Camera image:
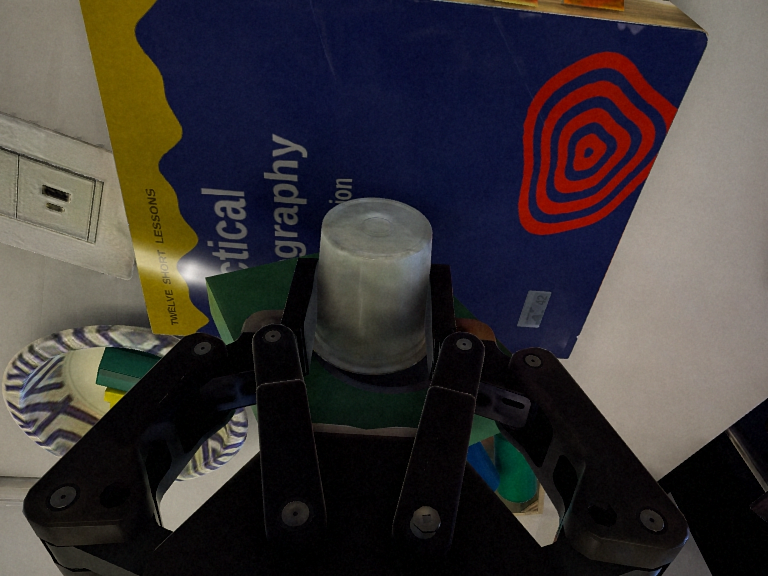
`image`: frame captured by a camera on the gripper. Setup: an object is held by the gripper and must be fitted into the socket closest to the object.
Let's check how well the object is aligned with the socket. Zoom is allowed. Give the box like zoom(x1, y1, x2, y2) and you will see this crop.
zoom(260, 140, 550, 430)
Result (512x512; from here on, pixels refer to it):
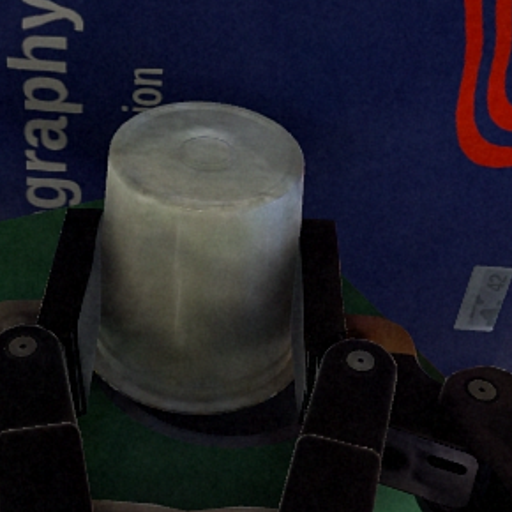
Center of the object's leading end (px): (194, 325)
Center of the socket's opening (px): (223, 346)
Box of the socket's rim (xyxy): [103, 273, 341, 435]
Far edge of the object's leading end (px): (202, 252)
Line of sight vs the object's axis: 46 degrees
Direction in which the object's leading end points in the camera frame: [-0.07, 0.76, 0.64]
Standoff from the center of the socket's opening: 1.8 mm
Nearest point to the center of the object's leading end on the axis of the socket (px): (223, 340)
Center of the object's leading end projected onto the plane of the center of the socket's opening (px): (194, 331)
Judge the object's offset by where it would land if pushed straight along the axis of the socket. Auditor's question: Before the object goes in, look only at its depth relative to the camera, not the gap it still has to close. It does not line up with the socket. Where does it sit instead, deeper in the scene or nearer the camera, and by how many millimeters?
Deeper in the scene, 4.0 mm
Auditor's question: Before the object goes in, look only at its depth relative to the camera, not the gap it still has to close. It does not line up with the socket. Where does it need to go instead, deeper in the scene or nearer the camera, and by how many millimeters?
Nearer the camera, 4.0 mm
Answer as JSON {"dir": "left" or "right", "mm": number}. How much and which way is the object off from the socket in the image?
{"dir": "left", "mm": 6.5}
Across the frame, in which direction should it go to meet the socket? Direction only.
right
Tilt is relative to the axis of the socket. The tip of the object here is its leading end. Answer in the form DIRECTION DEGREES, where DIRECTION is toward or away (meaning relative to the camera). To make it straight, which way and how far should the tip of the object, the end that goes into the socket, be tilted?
toward 3
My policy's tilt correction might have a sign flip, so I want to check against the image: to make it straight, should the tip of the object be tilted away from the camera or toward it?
The tip should be tilted toward the camera.
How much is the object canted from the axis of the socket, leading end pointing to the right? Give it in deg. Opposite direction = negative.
0
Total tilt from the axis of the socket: 3 degrees
